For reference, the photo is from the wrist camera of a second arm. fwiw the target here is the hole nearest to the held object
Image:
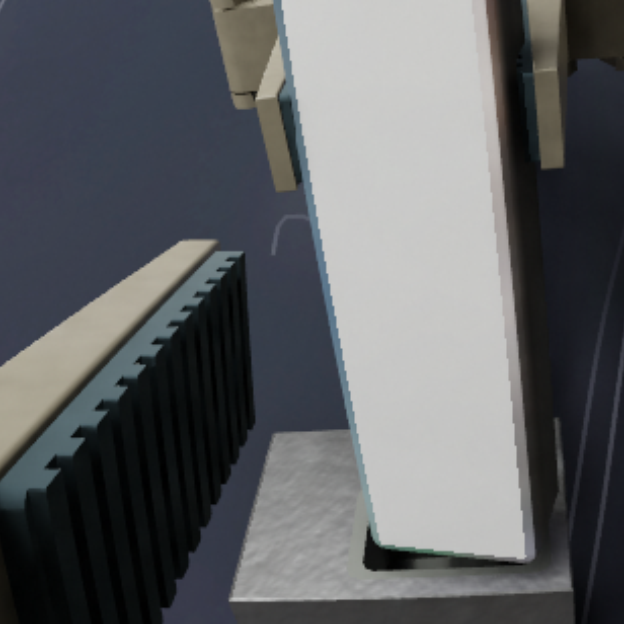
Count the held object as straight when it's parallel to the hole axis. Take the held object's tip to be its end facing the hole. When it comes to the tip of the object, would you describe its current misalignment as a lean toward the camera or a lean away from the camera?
Toward
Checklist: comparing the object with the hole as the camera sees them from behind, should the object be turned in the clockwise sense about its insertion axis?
No
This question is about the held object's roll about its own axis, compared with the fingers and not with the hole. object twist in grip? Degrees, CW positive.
+12°
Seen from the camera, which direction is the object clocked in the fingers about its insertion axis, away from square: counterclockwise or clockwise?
clockwise
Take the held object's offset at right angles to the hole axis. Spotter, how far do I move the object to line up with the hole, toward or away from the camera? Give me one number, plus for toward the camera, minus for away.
-4.0 mm
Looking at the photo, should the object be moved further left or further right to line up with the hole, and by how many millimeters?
Further left, 4.6 mm
